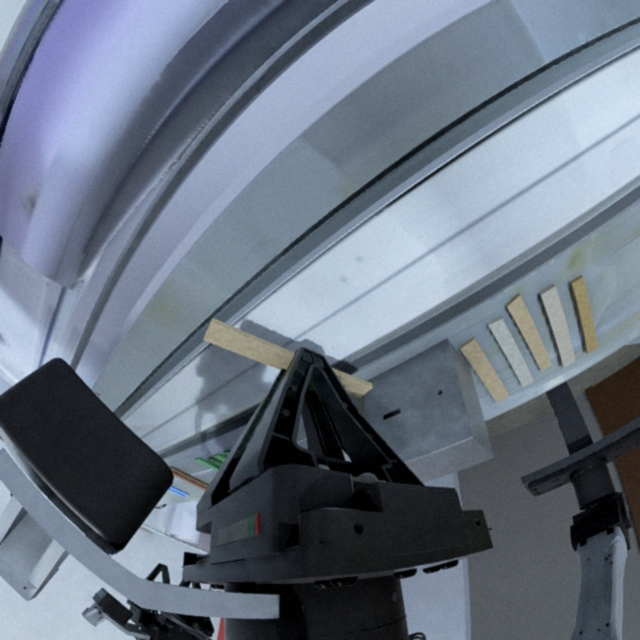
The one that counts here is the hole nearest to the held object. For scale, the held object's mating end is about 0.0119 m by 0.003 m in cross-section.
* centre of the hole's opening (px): [391, 414]
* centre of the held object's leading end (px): [366, 390]
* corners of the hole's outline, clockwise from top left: [383, 415], [399, 408], [400, 413], [383, 420]
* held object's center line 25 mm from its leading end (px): [329, 377]
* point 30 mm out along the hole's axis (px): [363, 392]
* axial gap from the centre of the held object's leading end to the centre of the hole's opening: 35 mm
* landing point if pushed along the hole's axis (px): [400, 417]
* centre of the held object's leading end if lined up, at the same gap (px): [357, 388]
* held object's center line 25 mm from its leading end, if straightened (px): [336, 367]
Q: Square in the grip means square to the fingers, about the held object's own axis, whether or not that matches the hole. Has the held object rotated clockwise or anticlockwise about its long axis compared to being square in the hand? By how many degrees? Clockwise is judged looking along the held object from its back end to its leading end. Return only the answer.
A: 5° clockwise
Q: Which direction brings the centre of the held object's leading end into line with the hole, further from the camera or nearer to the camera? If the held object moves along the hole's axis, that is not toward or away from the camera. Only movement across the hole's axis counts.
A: further
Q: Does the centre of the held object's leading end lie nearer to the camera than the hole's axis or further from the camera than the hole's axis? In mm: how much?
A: 8 mm nearer
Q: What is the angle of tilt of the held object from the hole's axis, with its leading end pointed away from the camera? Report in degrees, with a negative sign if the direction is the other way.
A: -2
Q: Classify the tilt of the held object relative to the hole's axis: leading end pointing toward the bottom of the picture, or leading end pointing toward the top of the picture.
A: up
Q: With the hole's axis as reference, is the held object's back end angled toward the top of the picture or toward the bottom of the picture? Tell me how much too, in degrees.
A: 15° down
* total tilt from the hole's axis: 15°
